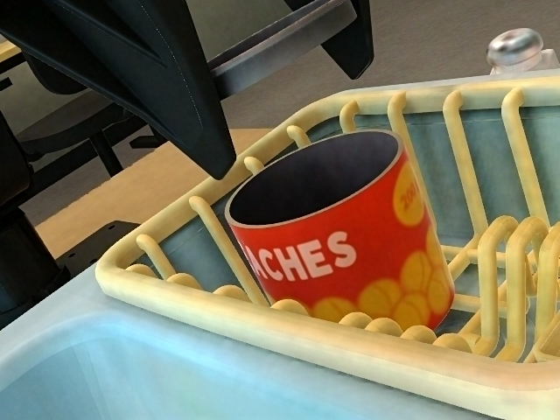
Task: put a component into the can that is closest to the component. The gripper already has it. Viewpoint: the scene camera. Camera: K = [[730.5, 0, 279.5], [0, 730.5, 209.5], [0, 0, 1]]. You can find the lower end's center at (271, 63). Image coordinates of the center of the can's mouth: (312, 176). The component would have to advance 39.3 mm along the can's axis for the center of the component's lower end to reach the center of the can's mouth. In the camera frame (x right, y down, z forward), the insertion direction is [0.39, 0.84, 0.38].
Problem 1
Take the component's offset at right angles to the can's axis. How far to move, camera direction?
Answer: 1.9 mm away from the camera.
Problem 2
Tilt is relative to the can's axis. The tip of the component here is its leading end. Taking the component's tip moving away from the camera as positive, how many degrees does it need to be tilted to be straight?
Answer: 6.5°
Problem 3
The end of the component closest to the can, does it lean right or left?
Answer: It leans right.
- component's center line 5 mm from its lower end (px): (262, 48)
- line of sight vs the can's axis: 69.0°
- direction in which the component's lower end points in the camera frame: [0.48, 0.83, 0.27]
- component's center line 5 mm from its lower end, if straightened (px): (264, 48)
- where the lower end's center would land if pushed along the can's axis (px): (319, 175)
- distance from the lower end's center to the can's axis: 2.9 mm
